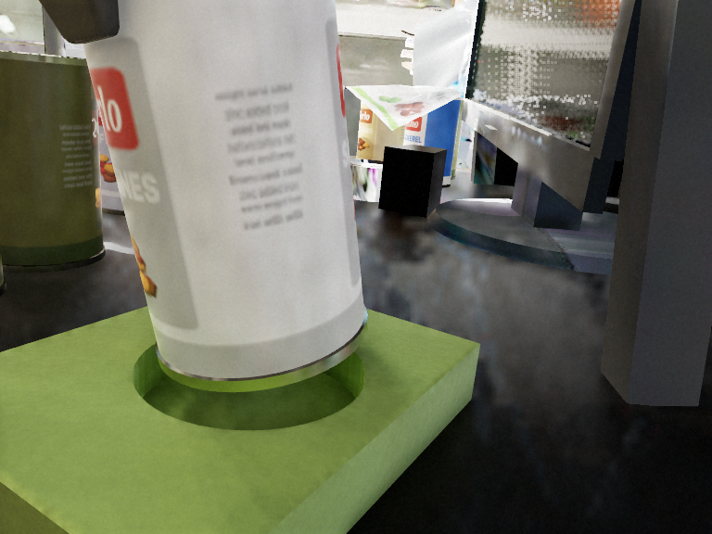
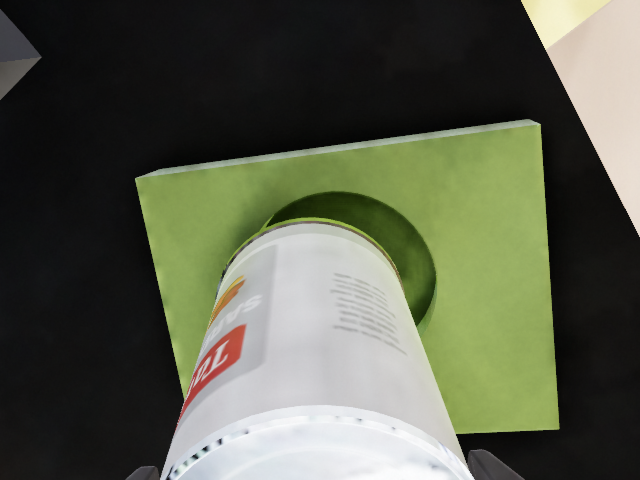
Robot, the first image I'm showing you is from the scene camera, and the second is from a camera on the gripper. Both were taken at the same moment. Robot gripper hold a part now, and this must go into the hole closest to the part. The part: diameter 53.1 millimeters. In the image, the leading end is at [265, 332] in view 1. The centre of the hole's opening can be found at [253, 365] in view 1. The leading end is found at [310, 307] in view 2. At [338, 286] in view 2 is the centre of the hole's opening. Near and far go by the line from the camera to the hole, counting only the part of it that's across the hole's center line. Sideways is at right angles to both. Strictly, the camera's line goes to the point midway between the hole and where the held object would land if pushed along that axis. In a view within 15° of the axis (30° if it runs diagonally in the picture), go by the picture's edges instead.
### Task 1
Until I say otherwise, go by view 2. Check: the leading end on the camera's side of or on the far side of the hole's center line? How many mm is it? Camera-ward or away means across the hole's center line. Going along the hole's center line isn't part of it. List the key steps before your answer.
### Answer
View 2: leading end at [310, 307], hole at [338, 286]
View 1: leading end at [265, 332], hole at [253, 365]
Let g be the gap along the axis, d the offset away from view 2's camera, and s the offset to the right in view 2
s ≈ -5.1 mm
In view 2 it looks 8.2 mm out along the axis: 0.35 g + 0.93 d + 0.04 s = 8.2
In view 1 it looks 8.6 mm out along the axis: 0.89 g + 0.43 d - 0.15 s = 8.6
Solving: g = 5.4 mm, d = 7.0 mm
Answer: Far side, 7.0 mm
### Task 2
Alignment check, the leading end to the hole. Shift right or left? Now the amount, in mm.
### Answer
Right, 5.1 mm
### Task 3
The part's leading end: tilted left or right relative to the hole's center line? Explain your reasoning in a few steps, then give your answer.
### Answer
Leading end at [310, 307]
50 mm back along its center line: [313, 413]
If it were straight, that would be at [269, 395]
The difference has a component of 48.0 px right
At about 4.88 px/mm, that's 48.0 / 4.88 = 9.8 mm
Its tail end leans asin(9.8 / 50) = 11° that way, so its leading end points left
Answer: Left
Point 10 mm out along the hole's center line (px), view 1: [255, 328]
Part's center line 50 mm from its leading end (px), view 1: [231, 136]
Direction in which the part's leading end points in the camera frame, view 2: [-0.03, -0.34, 0.94]
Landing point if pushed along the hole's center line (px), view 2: [313, 300]
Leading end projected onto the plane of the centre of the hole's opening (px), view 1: [264, 351]
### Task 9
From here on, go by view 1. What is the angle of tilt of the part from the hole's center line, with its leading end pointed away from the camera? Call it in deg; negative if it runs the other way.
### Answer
4
